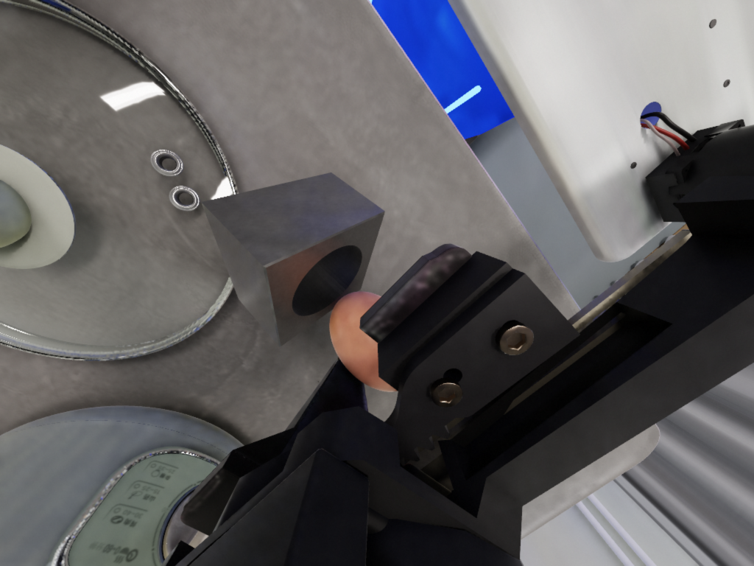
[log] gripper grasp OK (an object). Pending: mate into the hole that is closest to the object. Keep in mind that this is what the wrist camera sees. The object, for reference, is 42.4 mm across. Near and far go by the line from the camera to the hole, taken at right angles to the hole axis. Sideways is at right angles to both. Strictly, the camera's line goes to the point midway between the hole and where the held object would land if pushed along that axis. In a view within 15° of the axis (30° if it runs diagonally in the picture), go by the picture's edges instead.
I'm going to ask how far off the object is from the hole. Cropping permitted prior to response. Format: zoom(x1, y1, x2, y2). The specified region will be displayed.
zoom(240, 210, 390, 360)
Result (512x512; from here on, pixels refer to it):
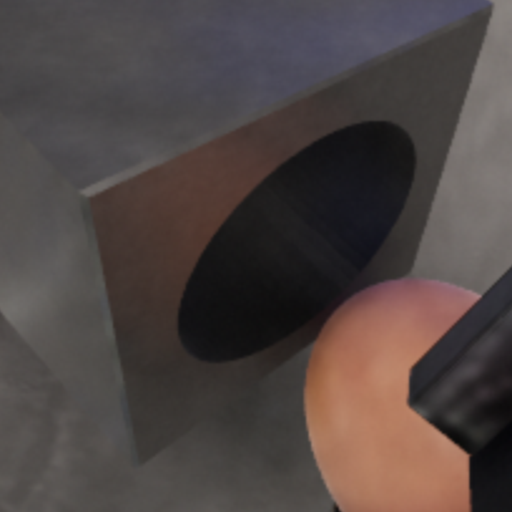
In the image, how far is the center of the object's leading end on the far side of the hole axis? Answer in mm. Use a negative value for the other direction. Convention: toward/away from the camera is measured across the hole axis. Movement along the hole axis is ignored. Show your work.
Leading end at x=352, y=306, hole at x=309, y=247
Gap along the axis ≈ 1.0 mm
Pushed straight in, it lands at x=348, y=303
Its miss has a component of 66.4 px farther from the camera
Scale that way ≈ 2.38 px/mm
Offset = 66.4 / 2.38 = 27.9 mm
Answer: 27.9
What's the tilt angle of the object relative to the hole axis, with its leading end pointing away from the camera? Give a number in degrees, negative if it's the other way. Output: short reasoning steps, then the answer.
Leading end at x=352, y=306
10 mm back along its center line: x=384, y=347
If it were straight, that would be at x=391, y=343
The difference has a component of 1.2 px closer to the camera
At about 1.59 px/mm, that's 1.2 / 1.59 = 0.8 mm
Its rear end leans asin(0.8 / 10) = 5° that way, so its leading end points farther from the camera
Answer: 5
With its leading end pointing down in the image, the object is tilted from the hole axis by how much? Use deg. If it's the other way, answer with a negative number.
-8
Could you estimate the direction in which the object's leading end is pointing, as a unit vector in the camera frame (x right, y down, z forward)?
[-0.62, -0.69, 0.37]
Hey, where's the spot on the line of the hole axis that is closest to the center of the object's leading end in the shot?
x=313, y=251
